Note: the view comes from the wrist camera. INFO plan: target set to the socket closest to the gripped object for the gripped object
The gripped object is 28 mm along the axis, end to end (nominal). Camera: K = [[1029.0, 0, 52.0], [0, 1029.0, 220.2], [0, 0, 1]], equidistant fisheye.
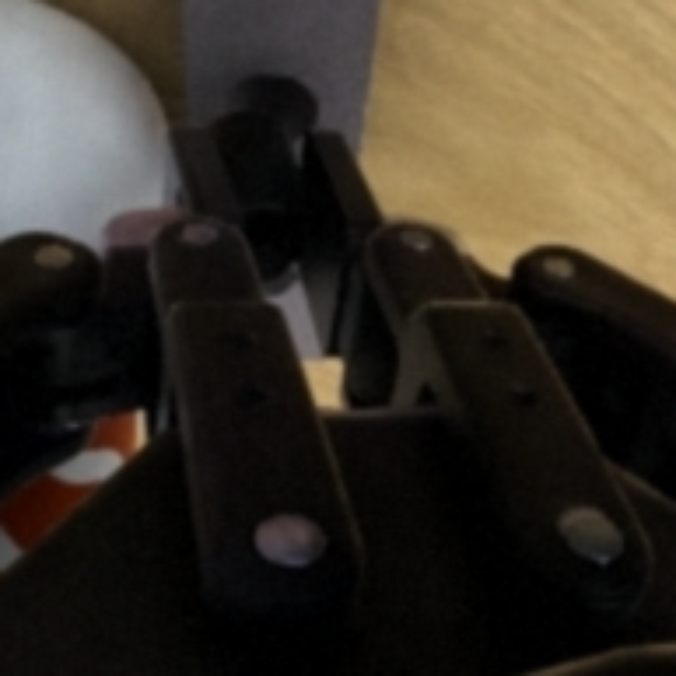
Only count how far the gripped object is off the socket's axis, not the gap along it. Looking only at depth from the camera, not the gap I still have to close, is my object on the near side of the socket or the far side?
It's on the near side.

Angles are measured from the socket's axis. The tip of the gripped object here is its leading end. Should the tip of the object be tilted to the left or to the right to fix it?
The tip should be tilted to the right.

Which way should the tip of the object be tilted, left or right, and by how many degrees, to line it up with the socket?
Right, 7 degrees

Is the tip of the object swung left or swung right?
It's swung left.

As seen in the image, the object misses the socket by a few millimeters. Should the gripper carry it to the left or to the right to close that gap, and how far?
To the right, 4.1 mm

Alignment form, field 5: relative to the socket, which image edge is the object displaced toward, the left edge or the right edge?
Left edge

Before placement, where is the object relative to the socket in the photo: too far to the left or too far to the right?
It's too far to the left.
